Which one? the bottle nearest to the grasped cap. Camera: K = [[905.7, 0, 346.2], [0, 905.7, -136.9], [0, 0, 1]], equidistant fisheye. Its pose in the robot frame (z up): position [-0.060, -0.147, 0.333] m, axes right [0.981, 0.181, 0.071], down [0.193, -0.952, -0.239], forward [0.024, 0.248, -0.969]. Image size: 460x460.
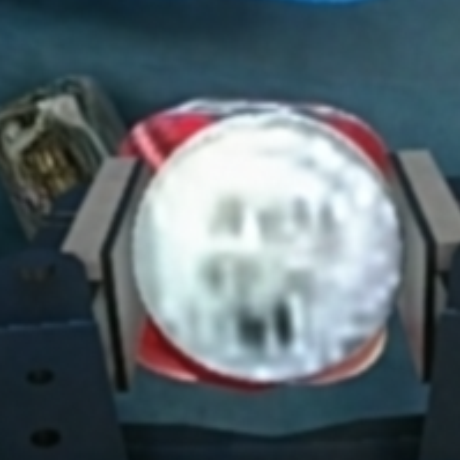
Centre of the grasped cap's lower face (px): (270, 235)
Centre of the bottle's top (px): (245, 297)
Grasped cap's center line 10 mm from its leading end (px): (269, 248)
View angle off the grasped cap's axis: 11°
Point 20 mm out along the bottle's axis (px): (240, 328)
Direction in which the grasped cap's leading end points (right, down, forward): [-0.07, 0.22, 0.97]
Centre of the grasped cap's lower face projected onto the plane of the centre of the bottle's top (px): (270, 229)

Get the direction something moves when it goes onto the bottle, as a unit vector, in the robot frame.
[0.00, 0.00, -1.00]

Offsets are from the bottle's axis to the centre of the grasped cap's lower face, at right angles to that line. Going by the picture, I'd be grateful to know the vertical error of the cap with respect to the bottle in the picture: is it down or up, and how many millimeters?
Up, 11.7 mm

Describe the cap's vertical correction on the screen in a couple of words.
Move it down

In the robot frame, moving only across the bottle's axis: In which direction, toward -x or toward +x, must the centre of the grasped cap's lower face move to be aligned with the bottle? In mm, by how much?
-x, 2.0 mm

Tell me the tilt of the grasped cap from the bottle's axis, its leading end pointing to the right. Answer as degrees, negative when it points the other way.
0

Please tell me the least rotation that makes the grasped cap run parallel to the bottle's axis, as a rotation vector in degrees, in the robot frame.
[-1, 0, 0]
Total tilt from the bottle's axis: 1°
